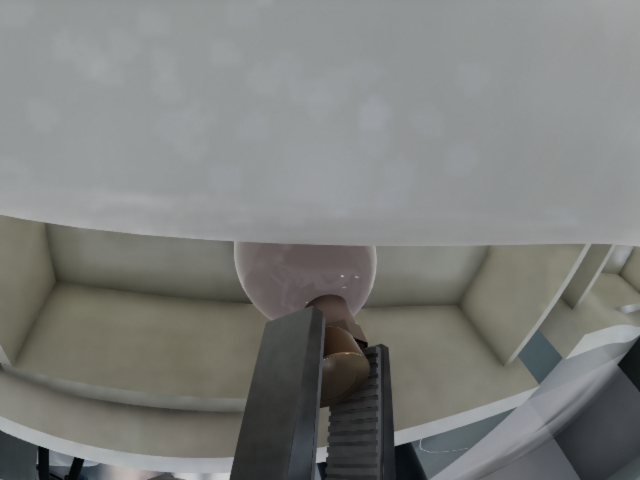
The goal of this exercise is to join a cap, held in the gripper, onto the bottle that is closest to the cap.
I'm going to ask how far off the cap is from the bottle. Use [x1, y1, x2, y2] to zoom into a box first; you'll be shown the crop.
[220, 250, 450, 480]
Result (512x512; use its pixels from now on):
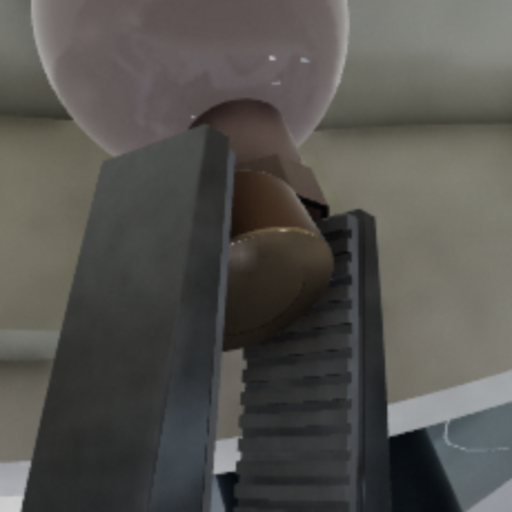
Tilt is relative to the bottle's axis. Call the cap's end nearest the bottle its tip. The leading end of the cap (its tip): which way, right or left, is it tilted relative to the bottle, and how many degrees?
Left, 8°
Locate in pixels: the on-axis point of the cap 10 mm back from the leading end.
(239,277)
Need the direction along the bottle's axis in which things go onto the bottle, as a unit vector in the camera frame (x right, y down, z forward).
[-0.23, -0.51, 0.83]
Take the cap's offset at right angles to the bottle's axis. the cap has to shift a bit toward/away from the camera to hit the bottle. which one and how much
away, 11.4 mm
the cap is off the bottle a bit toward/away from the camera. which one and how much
toward, 11.4 mm
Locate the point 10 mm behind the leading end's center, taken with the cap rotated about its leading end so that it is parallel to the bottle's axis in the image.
(231,282)
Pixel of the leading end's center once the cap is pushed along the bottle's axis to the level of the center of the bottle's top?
(212,216)
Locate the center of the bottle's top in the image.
(270,237)
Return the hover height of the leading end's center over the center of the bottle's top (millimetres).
4.1
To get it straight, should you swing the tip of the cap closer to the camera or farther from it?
closer
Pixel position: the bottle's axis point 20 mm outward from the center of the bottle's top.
(303,327)
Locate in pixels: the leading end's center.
(217,234)
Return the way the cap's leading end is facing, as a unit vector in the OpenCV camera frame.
[-0.34, -0.43, 0.84]
